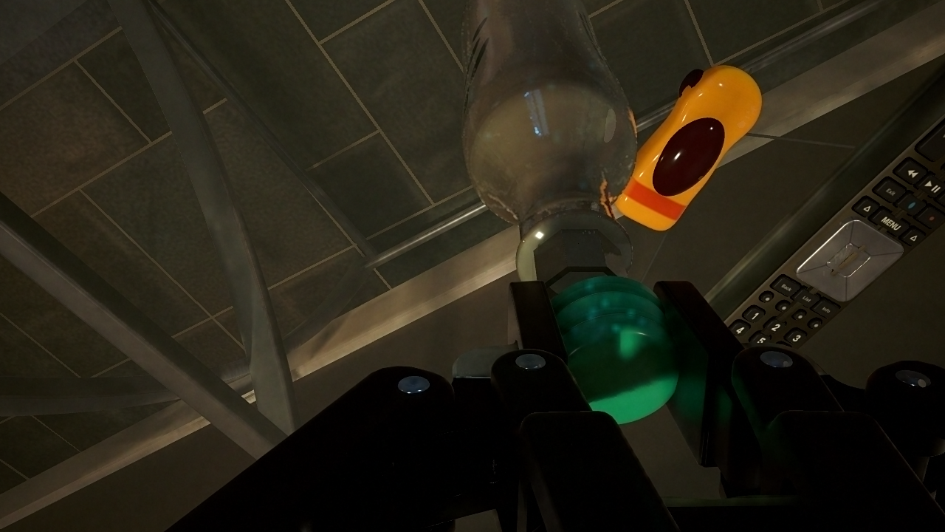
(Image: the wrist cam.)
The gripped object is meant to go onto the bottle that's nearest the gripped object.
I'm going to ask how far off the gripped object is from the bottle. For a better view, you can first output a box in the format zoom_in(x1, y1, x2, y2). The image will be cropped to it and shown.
zoom_in(440, 210, 690, 460)
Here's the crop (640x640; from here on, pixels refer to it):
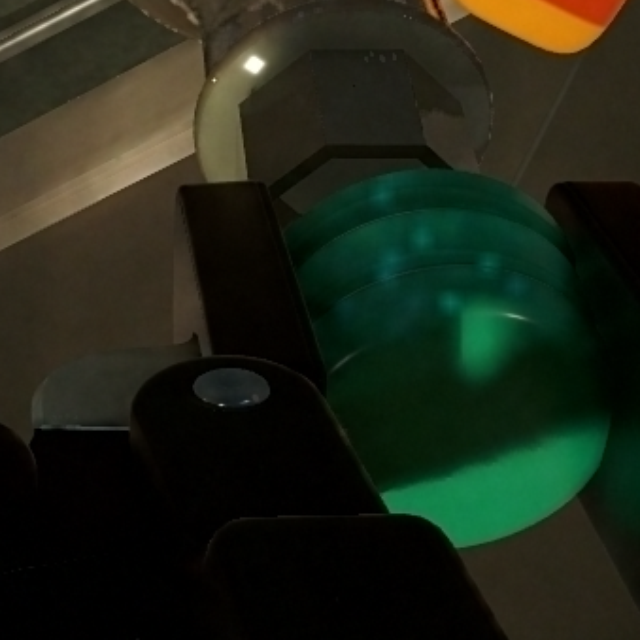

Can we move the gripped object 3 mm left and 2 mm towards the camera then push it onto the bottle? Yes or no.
Yes. It's already straight, so go ahead.
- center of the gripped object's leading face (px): (413, 293)
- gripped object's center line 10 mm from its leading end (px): (432, 377)
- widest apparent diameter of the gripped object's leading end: 324 px
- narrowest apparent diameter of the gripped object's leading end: 243 px
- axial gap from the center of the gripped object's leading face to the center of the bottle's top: 6 mm
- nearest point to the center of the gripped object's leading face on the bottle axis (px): (374, 284)
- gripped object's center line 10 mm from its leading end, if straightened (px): (432, 379)
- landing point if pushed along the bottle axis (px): (402, 247)
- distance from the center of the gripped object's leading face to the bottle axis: 3 mm
